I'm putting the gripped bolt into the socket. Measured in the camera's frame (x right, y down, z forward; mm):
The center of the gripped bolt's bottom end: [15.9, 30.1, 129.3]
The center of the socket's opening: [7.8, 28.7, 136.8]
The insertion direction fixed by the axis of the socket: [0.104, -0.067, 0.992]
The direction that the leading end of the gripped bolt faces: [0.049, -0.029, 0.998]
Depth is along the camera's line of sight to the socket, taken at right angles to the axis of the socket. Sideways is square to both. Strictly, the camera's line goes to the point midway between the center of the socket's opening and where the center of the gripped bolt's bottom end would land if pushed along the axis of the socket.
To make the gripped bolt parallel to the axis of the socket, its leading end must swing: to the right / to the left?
right

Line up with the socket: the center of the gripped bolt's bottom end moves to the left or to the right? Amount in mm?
left, 8.9 mm

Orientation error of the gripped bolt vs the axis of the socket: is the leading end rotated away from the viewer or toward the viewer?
away
